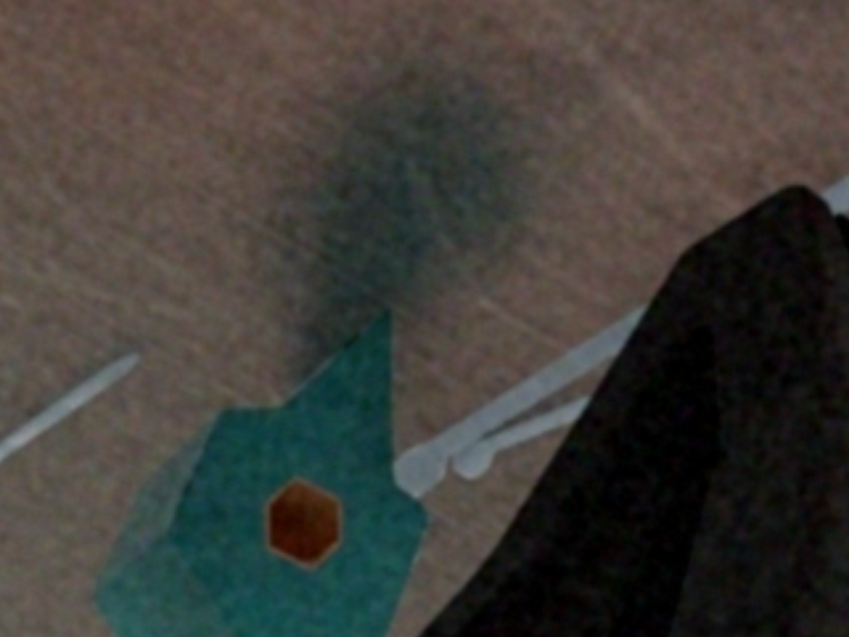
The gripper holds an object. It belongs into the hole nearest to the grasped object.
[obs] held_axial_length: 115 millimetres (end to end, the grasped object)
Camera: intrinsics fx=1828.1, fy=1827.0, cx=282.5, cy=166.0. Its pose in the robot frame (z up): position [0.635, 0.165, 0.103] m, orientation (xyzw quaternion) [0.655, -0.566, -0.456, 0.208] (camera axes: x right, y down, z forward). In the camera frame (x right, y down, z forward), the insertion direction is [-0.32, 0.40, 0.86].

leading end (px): [403, 479]
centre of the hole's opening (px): [303, 523]
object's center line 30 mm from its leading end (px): [590, 363]
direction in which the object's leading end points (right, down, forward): [-0.52, 0.48, 0.71]
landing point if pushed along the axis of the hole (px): [325, 531]

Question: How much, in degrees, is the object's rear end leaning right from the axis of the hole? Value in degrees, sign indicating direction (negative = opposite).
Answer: 13.2

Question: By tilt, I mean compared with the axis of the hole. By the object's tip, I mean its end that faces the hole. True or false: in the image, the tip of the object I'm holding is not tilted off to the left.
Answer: False

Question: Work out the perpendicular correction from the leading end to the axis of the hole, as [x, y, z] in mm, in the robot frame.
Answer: [1.1, 2.5, 0.3]

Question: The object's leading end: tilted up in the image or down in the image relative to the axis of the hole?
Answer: down

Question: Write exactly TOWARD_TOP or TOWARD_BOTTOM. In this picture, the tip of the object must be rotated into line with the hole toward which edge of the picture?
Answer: TOWARD_TOP

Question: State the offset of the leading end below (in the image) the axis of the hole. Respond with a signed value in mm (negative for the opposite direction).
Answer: 0.7

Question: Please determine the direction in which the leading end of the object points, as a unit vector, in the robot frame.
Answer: [-0.82, 0.53, 0.21]

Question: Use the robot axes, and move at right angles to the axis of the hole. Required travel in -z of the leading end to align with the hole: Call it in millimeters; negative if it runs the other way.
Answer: -0.3
